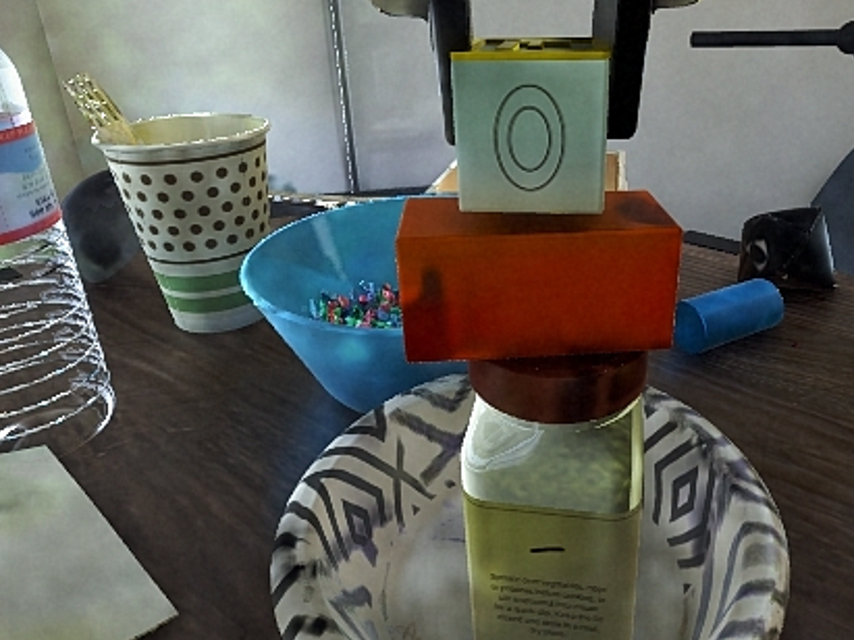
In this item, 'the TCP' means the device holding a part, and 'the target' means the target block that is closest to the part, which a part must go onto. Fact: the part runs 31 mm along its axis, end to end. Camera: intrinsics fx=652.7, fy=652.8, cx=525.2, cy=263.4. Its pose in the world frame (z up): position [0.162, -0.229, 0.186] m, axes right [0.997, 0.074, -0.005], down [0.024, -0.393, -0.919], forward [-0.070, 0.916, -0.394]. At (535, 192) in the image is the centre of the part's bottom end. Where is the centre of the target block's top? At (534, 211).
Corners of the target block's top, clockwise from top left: (404, 196), (648, 188), (685, 228), (393, 239)
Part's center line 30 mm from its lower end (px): (534, 48)
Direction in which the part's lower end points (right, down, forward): [0.02, 0.92, 0.40]
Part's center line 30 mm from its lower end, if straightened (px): (536, 48)
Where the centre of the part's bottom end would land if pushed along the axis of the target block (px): (535, 211)

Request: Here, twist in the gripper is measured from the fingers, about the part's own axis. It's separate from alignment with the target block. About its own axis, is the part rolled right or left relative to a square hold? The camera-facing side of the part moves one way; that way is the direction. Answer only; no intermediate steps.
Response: Left

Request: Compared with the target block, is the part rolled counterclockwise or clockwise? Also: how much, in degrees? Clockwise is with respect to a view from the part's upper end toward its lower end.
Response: Clockwise, 11°

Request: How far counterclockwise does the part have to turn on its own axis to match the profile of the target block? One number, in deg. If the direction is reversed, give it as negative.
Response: 11

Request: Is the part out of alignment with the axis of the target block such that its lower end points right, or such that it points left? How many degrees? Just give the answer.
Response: Right, 1°

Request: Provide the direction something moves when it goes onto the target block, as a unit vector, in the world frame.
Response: [0.00, 0.00, -1.00]

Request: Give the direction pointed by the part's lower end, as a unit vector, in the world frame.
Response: [0.01, 0.01, -1.00]

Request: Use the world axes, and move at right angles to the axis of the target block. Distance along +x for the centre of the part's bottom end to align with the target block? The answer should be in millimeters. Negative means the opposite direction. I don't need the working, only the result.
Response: -0.3

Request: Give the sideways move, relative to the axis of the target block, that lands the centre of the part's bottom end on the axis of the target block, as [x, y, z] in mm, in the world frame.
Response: [-0.3, -0.2, 0.0]

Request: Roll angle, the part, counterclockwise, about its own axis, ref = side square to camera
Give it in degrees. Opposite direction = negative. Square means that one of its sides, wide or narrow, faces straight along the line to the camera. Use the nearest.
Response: -5
